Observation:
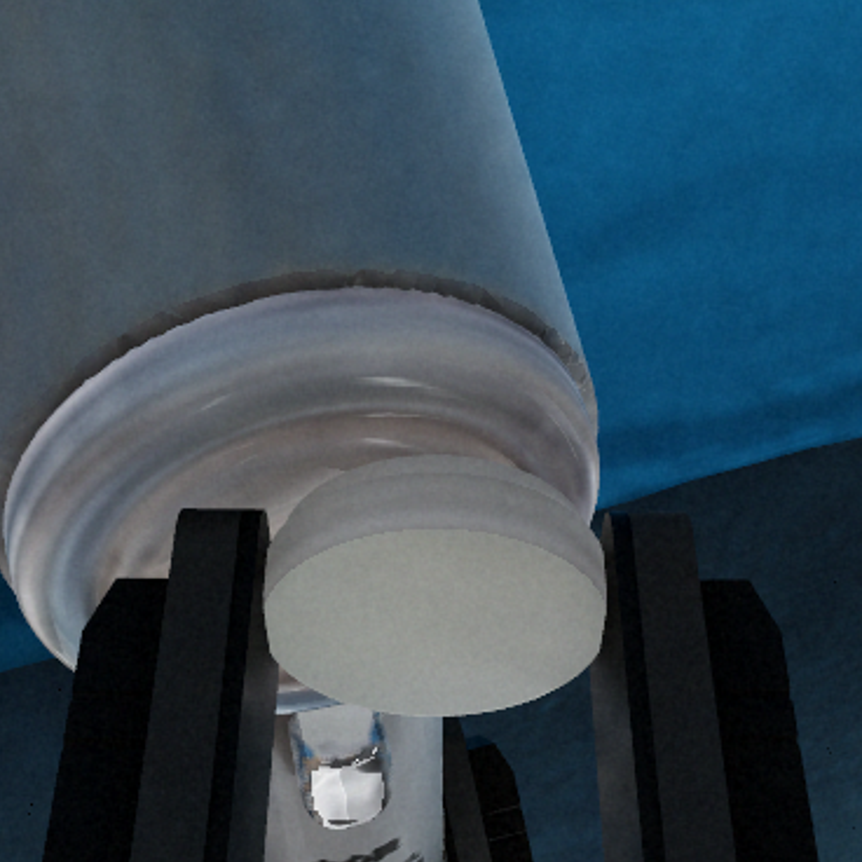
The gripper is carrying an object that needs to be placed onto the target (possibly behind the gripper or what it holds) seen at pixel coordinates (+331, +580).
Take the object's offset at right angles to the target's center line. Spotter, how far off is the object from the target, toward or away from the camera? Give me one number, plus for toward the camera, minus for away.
+6.4 mm

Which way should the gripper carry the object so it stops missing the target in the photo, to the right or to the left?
It should carry it to the left.

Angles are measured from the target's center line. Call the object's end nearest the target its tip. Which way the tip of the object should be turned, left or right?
It should be turned to the left.

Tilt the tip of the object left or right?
Left

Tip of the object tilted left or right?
Right

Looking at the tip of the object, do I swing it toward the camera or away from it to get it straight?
Toward
